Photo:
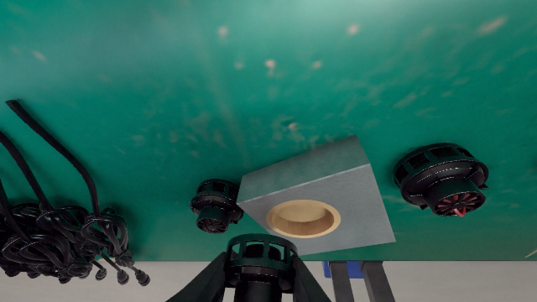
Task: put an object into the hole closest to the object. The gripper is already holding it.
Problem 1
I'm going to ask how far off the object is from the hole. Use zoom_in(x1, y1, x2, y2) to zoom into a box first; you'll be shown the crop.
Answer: zoom_in(170, 92, 380, 302)
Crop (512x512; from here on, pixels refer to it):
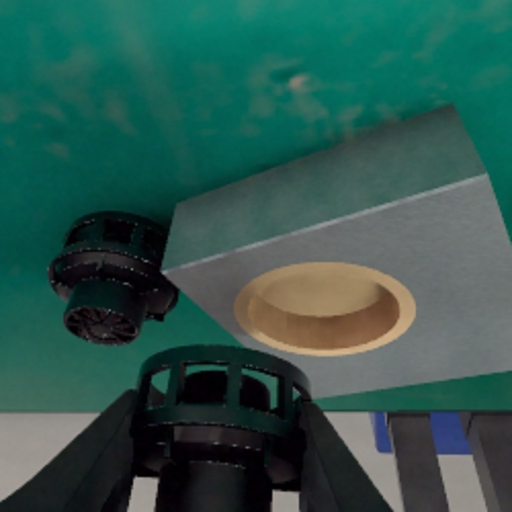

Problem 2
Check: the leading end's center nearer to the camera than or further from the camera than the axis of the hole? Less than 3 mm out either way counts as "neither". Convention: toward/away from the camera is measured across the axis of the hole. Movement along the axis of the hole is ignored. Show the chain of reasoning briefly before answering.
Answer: Leading end at [224, 383], hole at [322, 314]
Gap along the axis ≈ 20.6 mm
Pushed straight in, it lands at [232, 299]
Its miss has a component of 11.5 px nearer to the camera
Scale that way ≈ 2.03 px/mm
Offset = 11.5 / 2.03 = 5.7 mm
Final answer: nearer
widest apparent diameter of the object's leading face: 173 px
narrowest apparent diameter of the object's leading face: 68 px
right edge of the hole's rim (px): [399, 317]
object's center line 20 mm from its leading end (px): [214, 494]
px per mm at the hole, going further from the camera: 2.0
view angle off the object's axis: 70 degrees
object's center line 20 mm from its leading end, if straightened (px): [214, 493]
